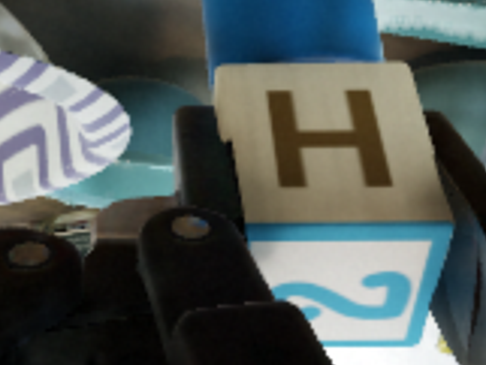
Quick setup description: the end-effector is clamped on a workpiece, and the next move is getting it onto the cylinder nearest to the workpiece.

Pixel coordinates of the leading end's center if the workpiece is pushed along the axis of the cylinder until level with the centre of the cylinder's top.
(297, 87)

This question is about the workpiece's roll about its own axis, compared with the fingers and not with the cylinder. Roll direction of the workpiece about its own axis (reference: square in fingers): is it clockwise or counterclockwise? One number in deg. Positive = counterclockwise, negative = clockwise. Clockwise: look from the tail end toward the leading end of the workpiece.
2

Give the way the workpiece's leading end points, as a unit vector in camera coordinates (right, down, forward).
[-0.02, -0.62, 0.79]

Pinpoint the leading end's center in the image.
(302, 123)

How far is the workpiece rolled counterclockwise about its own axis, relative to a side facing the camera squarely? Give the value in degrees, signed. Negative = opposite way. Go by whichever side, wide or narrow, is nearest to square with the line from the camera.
-11

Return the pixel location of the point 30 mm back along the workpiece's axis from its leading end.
(330, 287)

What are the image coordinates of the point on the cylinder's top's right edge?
(387, 77)

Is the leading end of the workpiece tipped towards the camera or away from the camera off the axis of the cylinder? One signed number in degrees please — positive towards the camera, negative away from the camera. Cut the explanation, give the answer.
-23

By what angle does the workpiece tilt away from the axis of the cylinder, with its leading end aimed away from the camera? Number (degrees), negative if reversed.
23

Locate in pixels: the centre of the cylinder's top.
(298, 87)

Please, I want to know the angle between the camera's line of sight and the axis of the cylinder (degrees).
71 degrees

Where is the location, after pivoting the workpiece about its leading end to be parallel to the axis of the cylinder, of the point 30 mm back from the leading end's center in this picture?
(329, 317)

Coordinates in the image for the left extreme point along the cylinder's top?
(210, 98)

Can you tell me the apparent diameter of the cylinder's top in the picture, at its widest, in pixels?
177 px

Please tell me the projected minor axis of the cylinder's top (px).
59 px

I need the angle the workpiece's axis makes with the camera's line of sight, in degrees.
49 degrees
